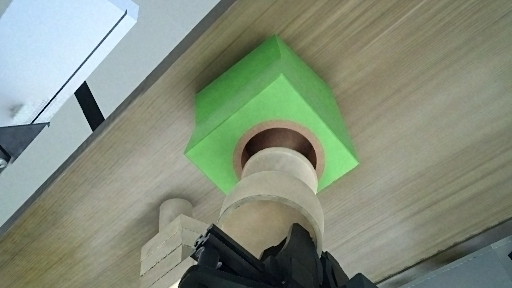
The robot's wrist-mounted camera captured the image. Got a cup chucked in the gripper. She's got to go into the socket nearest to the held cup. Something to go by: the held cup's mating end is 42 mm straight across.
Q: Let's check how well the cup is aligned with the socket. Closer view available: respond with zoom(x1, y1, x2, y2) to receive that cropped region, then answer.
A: zoom(160, 88, 360, 288)
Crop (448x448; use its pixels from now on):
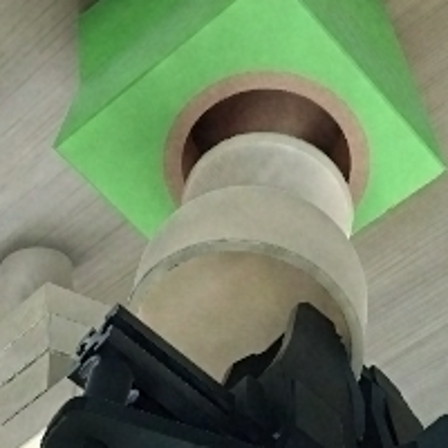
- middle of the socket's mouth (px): (265, 166)
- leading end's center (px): (266, 210)
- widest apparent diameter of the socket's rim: 170 px
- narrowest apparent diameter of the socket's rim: 149 px
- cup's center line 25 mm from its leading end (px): (257, 262)
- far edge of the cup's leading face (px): (267, 283)
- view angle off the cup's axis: 28°
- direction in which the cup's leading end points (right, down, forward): [0.13, -0.38, 0.92]
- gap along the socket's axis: 12 mm
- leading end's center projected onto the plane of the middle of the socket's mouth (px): (266, 187)
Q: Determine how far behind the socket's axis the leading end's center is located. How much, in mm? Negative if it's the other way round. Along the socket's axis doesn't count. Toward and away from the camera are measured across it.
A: 6
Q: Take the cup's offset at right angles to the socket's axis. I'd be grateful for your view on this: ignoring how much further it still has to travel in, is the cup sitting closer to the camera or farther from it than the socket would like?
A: farther
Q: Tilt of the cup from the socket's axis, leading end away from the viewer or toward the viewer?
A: away
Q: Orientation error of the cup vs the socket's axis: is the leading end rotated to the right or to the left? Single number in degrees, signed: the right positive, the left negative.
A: 5
